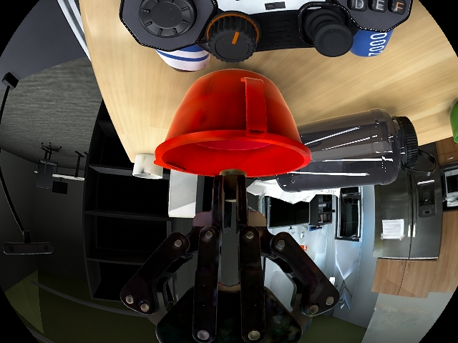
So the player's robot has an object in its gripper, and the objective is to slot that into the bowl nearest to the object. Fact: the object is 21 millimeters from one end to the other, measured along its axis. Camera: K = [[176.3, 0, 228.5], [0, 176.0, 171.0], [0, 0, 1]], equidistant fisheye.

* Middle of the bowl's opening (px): (232, 165)
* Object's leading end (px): (233, 174)
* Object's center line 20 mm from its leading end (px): (232, 199)
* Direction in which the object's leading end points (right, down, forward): [0.03, -0.93, 0.37]
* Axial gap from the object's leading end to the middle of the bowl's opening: 13.8 mm
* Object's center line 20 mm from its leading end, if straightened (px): (232, 199)
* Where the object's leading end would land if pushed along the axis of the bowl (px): (233, 156)
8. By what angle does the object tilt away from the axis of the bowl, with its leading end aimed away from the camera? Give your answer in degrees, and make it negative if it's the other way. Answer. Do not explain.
+11
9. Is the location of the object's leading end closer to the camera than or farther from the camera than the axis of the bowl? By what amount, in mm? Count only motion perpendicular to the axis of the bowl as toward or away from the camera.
Can't tell exactly from this view: probably between 39.0 mm closer and 20.0 mm closer. A closer look or another angle would help.
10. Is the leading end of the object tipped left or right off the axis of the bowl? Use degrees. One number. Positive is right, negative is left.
0
